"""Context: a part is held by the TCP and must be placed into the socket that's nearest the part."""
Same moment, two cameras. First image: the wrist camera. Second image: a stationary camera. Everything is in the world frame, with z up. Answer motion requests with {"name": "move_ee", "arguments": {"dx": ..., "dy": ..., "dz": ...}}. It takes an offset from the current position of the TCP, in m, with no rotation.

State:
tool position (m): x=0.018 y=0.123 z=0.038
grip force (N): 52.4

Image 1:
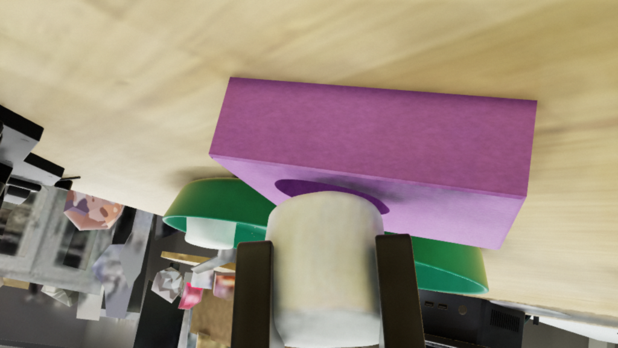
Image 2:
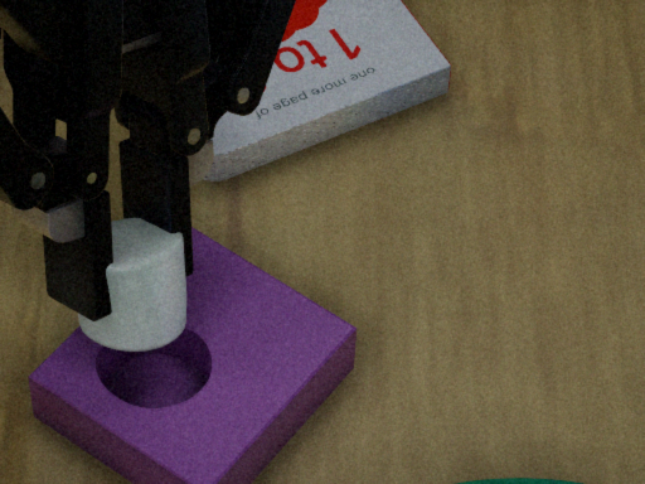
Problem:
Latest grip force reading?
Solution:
52.4 N
